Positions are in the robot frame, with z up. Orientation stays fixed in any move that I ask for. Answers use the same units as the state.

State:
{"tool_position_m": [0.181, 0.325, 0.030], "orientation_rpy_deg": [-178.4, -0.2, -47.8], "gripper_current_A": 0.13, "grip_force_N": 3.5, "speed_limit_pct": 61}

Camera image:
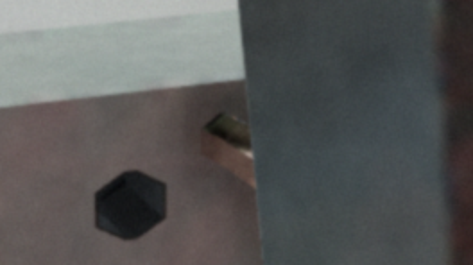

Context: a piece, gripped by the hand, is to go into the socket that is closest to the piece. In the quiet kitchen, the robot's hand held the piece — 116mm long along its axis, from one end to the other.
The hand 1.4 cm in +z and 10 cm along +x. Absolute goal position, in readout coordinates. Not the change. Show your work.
Now at [0.181, 0.325, 0.030]
Move by [0.100, 0.000, 0.014]
x: 0.181 + 0.100 = 0.281
y: 0.325 + 0.000 = 0.325
z: 0.030 + 0.014 = 0.044
So: [0.281, 0.325, 0.044]
